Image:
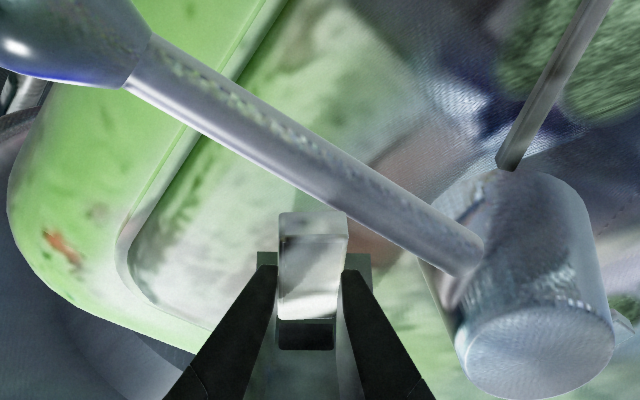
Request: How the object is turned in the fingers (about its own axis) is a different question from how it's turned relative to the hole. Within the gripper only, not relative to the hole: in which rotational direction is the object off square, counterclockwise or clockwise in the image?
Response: Counterclockwise
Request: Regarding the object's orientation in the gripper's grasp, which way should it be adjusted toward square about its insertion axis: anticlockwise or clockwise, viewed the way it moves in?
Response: Clockwise
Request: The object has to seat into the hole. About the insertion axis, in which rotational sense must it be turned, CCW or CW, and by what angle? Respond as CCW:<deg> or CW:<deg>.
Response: CW:3
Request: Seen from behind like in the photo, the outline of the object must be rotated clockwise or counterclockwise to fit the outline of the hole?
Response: clockwise
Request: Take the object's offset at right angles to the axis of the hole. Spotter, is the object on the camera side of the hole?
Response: Yes
